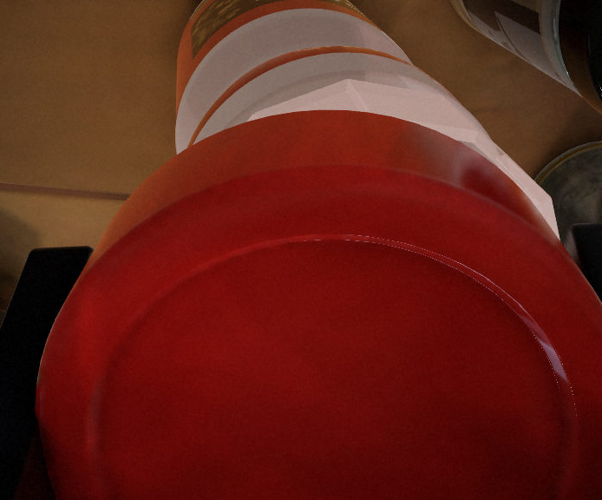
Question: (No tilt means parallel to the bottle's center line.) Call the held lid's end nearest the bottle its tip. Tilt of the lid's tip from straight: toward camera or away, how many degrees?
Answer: Away, 4°
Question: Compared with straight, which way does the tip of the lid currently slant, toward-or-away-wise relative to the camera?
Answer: Away from the camera
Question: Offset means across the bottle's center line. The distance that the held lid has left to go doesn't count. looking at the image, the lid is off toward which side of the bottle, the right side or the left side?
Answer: the left side
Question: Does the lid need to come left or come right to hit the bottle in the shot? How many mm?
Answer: Right, 7.2 mm
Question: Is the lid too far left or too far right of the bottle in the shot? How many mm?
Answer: Left, 7.2 mm
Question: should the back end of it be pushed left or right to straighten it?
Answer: right
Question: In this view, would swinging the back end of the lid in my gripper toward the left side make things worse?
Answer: Yes
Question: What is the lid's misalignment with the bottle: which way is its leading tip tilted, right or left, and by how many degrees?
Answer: Right, 6 degrees
